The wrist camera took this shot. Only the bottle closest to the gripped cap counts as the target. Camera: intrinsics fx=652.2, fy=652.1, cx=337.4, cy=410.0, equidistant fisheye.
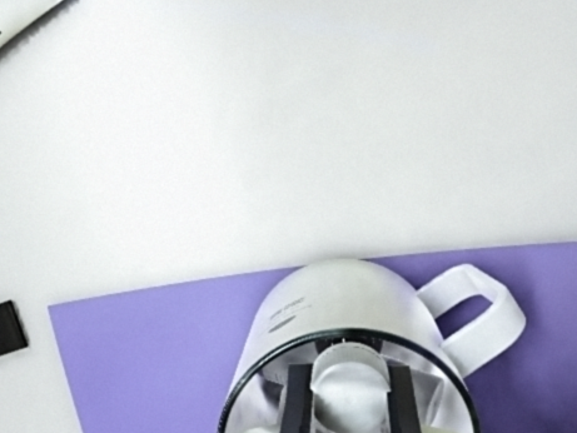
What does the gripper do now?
Move the gripped cap 0.7 mm right and 4.6 mm farther from the camera. Then guide it straight on.
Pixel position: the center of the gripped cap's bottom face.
(349, 379)
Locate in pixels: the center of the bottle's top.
(349, 349)
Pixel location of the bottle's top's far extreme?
(351, 372)
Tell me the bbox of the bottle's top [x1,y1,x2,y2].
[325, 326, 374, 372]
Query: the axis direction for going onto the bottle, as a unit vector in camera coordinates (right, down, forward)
[-0.01, -0.43, 0.90]
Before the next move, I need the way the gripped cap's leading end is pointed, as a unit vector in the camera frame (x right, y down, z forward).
[0.00, -0.44, 0.90]
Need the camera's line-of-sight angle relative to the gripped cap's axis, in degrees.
24
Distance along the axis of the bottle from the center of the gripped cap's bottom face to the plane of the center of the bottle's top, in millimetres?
35.5 mm
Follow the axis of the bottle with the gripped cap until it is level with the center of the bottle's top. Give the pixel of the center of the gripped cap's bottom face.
(346, 336)
